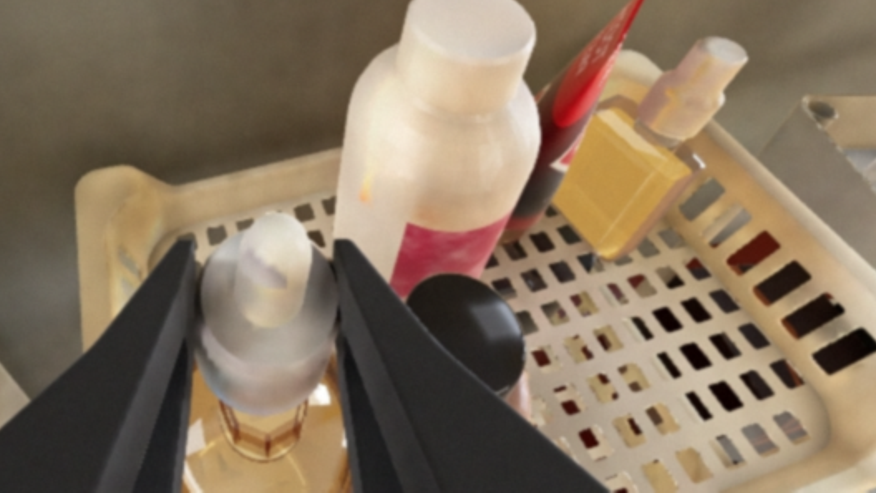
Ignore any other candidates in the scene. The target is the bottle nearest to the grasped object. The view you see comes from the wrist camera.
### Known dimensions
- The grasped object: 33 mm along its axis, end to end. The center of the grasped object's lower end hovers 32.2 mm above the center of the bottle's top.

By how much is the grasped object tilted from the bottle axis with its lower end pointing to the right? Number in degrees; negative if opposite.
0
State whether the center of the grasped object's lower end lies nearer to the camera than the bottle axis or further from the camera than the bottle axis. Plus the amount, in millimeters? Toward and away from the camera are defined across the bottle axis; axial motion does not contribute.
nearer, 1.7 mm
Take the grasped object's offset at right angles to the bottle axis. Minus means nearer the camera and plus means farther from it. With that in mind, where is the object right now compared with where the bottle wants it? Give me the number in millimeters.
-1.7 mm
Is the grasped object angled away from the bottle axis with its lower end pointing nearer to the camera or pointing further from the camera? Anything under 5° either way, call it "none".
none
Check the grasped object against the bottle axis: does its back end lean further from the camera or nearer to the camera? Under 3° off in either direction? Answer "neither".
neither
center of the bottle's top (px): (263, 386)
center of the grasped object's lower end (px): (262, 335)
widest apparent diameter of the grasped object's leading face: 149 px
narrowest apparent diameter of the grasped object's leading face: 138 px
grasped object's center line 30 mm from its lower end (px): (262, 255)
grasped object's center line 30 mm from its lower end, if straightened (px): (261, 253)
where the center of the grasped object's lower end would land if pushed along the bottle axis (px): (262, 395)
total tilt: 1°
